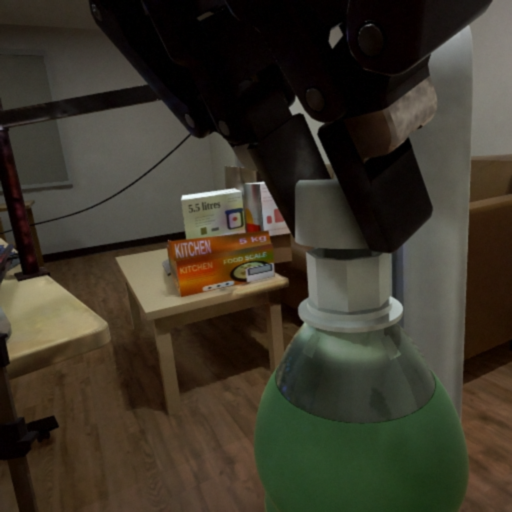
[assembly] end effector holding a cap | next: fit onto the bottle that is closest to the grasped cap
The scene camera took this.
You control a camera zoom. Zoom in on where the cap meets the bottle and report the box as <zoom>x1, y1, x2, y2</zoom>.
<zoom>270, 140, 430, 300</zoom>
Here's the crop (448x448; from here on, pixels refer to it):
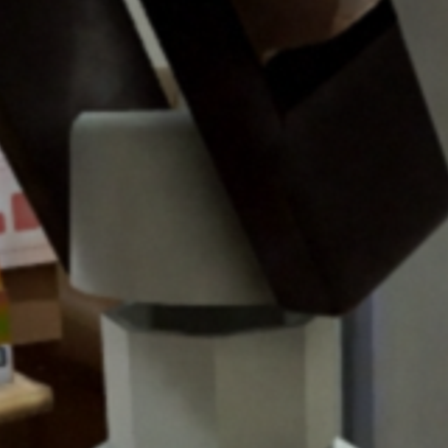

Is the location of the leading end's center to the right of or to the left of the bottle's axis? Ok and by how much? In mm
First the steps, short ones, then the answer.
Leading end at (205, 282), bottle at (214, 307)
Gap along the axis ≈ 2.0 mm
Pushed straight on, it lands at (205, 300)
Its miss has a component of 8.2 px left
Scale that way ≈ 9.25 px/mm
Offset = 8.2 / 9.25 = 0.9 mm
So: 0.9 mm left

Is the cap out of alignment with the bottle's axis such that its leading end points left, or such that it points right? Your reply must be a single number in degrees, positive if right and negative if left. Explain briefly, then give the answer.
Leading end at (205, 282)
10 mm back along its center line: (206, 193)
If it were straight, that would be at (202, 194)
The difference has a component of 5.0 px right
At about 9.31 px/mm, that's 5.0 / 9.31 = 0.5 mm
Its top leans asin(0.5 / 10) = 3° that way, so its leading end points left
So: -3

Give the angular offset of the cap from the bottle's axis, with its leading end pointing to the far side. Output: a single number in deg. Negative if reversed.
-4

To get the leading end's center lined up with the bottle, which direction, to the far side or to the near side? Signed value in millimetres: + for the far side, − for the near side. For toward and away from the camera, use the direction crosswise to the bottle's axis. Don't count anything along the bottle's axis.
-3.7

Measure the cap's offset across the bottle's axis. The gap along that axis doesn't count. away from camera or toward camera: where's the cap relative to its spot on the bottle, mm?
away from camera, 3.7 mm
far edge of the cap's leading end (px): (204, 264)
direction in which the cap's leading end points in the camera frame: [0.02, 0.98, 0.19]
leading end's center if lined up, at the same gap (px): (213, 289)
